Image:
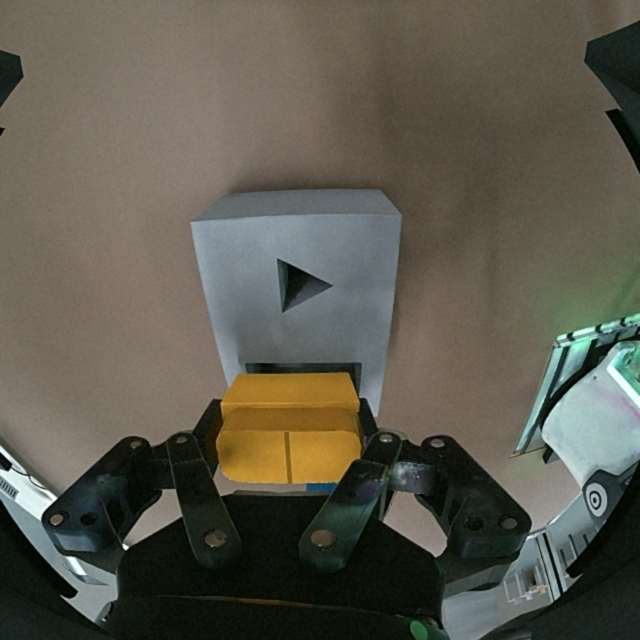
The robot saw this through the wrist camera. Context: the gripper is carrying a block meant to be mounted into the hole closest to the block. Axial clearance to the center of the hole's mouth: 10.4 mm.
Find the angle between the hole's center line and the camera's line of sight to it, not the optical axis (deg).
45

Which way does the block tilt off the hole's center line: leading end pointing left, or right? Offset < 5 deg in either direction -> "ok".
ok

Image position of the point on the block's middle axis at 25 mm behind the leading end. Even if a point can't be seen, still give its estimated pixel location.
[291, 421]

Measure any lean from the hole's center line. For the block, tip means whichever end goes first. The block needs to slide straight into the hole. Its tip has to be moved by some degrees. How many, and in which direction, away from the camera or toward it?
22 degrees, toward the camera.

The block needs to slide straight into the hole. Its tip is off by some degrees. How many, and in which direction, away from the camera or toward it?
22 degrees, away from the camera.

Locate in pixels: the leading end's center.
[293, 399]

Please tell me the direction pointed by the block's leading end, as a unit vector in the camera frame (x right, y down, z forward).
[-0.04, -0.20, 0.98]

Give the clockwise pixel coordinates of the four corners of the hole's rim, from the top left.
[244, 362], [362, 362], [358, 403], [253, 403]

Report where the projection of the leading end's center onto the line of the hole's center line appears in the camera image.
[303, 398]

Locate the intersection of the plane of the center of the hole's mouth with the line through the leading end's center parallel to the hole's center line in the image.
[294, 386]

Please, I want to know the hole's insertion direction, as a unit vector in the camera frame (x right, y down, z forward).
[0.01, -0.56, 0.83]

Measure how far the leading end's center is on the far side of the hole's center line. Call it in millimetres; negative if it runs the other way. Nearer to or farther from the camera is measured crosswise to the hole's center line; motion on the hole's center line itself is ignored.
1.8

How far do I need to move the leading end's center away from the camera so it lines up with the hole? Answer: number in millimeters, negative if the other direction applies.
-1.8

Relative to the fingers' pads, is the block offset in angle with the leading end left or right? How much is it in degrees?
0 deg

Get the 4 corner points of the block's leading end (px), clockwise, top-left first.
[236, 373], [349, 372], [348, 422], [242, 423]

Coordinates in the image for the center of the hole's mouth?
[304, 384]
